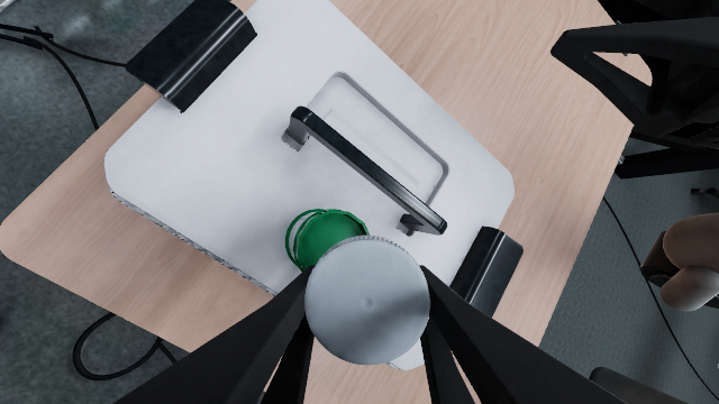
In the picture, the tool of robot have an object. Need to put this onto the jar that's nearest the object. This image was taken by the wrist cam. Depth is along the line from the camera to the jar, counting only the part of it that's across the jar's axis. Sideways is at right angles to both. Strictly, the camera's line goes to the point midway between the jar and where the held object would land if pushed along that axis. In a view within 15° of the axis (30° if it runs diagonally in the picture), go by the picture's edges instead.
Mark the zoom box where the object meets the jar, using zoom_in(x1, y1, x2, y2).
zoom_in(240, 150, 480, 390)
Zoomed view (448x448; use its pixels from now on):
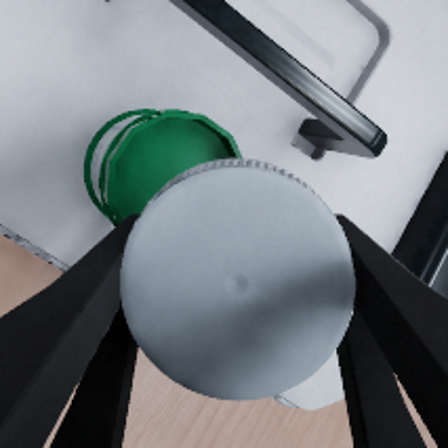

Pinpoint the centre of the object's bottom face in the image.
(237, 266)

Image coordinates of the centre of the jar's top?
(180, 183)

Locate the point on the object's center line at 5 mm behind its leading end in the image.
(236, 276)

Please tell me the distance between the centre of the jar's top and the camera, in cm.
12.7 cm

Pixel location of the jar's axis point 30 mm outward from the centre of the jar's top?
(219, 200)

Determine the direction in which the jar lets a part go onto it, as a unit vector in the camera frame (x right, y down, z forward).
[-0.32, 0.06, 0.95]

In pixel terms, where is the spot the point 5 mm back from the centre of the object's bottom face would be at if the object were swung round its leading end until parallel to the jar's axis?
(246, 273)

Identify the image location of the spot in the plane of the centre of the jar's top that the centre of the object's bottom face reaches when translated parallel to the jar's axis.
(194, 235)

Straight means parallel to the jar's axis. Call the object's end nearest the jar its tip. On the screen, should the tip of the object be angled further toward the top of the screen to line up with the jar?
No

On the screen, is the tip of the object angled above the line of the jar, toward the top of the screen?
Yes

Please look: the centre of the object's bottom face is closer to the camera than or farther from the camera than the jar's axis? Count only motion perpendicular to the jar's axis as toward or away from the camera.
Farther

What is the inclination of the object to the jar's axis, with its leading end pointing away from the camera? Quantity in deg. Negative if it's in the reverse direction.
16

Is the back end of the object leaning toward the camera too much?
Yes

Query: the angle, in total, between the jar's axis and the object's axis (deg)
21 degrees
